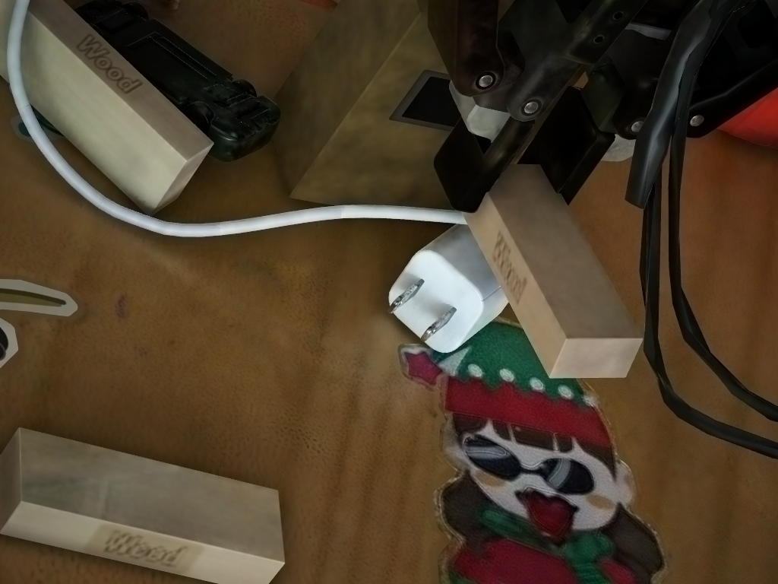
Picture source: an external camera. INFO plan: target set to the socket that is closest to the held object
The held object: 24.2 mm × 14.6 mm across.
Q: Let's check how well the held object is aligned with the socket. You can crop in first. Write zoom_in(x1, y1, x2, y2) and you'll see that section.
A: zoom_in(280, 0, 740, 460)
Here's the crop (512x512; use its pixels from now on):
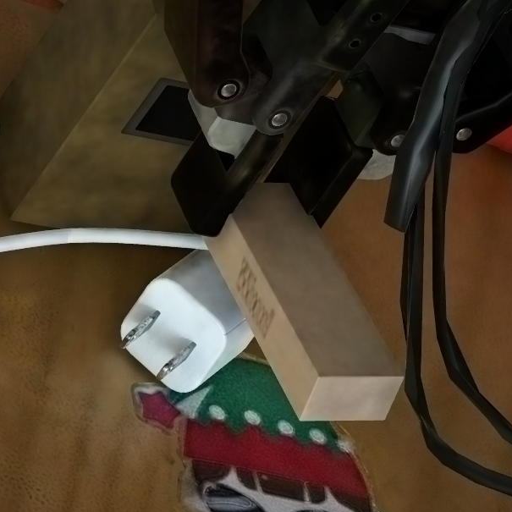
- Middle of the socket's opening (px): (195, 116)
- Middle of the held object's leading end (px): (244, 203)
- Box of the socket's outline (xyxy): [134, 84, 255, 146]
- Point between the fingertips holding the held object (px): (235, 218)
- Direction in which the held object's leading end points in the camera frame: [-0.33, -0.66, 0.68]
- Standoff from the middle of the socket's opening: 31.0 mm
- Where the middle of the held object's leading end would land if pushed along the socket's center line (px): (215, 114)

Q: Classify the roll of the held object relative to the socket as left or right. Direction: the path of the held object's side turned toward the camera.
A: Left

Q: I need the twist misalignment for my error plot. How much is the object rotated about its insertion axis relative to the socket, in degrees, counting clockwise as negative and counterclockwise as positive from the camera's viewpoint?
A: 9°

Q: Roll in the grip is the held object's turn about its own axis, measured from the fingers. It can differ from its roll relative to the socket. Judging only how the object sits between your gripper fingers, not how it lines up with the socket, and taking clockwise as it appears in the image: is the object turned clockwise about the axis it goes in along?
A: No

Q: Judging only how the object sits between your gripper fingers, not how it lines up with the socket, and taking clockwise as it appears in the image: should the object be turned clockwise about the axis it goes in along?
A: Yes

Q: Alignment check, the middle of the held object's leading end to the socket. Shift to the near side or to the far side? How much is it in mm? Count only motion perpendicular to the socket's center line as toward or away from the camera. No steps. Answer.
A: 2.0 mm to the near side

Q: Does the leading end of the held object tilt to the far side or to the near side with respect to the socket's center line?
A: Far side
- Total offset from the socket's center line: 5.7 mm
